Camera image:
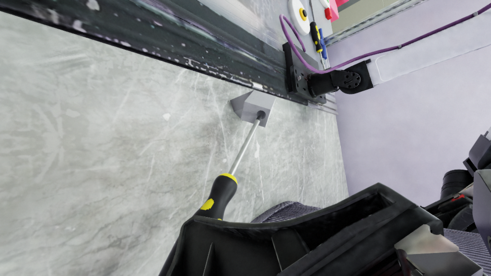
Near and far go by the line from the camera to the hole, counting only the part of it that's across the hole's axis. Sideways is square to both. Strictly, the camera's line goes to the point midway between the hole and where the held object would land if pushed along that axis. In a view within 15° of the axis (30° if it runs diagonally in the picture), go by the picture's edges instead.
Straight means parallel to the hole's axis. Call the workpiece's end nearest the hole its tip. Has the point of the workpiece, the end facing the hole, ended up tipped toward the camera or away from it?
Toward the camera
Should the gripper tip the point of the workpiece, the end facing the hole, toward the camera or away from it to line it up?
Away from it
